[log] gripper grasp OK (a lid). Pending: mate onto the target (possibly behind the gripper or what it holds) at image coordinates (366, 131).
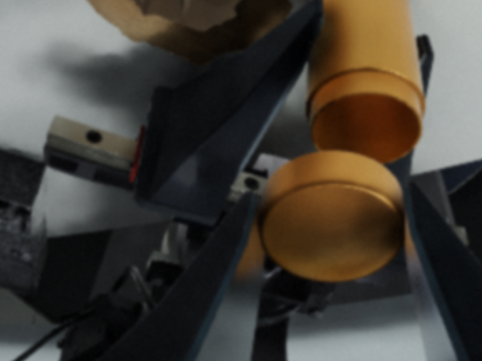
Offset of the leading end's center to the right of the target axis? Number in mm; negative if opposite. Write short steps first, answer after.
Leading end at (332, 205), target at (366, 131)
Gap along the axis ≈ 27.7 mm
Pushed straight on, it lands at (333, 119)
Its miss has a component of 33.1 px to the left
Scale that way ≈ 3.76 px/mm
Offset = 33.1 / 3.76 = 8.8 mm
Final answer: -8.8
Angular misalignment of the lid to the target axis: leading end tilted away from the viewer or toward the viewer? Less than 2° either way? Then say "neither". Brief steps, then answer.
If it were straight, the lid would be seen about 55° from end-on
It's seen about 43° from end-on
Its back end leans 55 - 43 = 12° toward the viewer, so its leading end points away from the viewer
Final answer: away
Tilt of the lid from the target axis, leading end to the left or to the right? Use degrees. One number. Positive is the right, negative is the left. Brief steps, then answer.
Leading end at (332, 205)
10 mm back along its center line: (332, 235)
If it were straight, that would be at (332, 241)
The difference has a component of 0.5 px to the right
At about 4.49 px/mm, that's 0.5 / 4.49 = 0.1 mm
Its back end leans asin(0.1 / 10) = 1° that way, so its leading end points to the left
Final answer: -1
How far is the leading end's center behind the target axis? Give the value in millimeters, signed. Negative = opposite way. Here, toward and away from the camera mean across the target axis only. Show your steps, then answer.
Leading end at (332, 205), target at (366, 131)
Gap along the axis ≈ 27.7 mm
Pushed straight on, it lands at (333, 119)
Its miss has a component of 13.5 px toward the viewer
Scale that way ≈ 2.51 px/mm
Offset = 13.5 / 2.51 = 5.4 mm
Final answer: -5.4
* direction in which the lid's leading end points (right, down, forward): [0.04, -0.47, 0.88]
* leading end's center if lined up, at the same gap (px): (369, 217)
